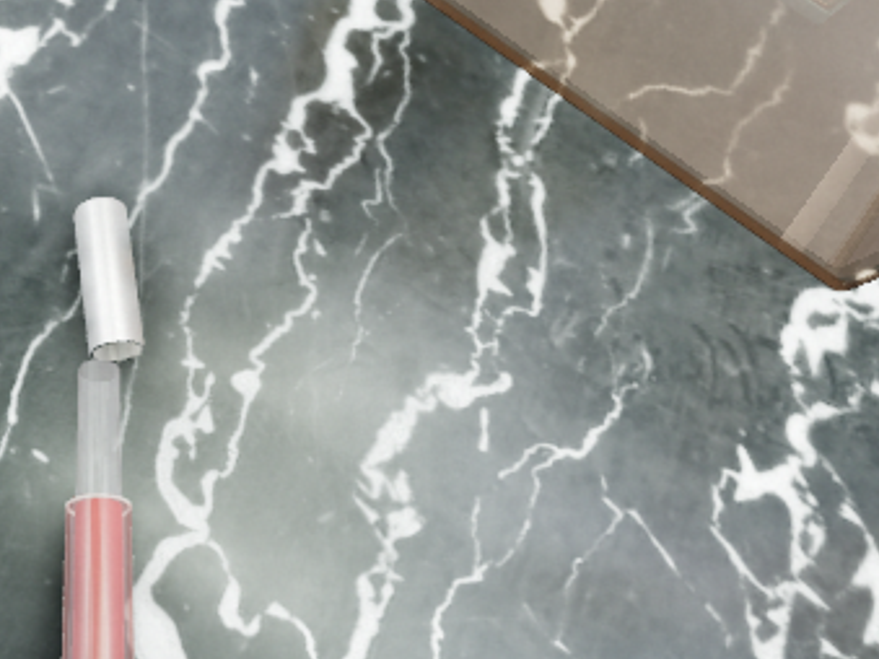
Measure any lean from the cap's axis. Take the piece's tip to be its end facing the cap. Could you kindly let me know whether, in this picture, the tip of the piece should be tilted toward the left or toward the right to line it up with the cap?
The tip should be tilted toward the left.
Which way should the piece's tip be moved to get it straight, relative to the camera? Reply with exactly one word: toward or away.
toward
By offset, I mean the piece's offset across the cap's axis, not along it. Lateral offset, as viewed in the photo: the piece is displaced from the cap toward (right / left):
Left
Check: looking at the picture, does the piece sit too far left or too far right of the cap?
Too far left
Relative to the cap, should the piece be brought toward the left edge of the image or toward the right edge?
It should be brought toward the right edge.
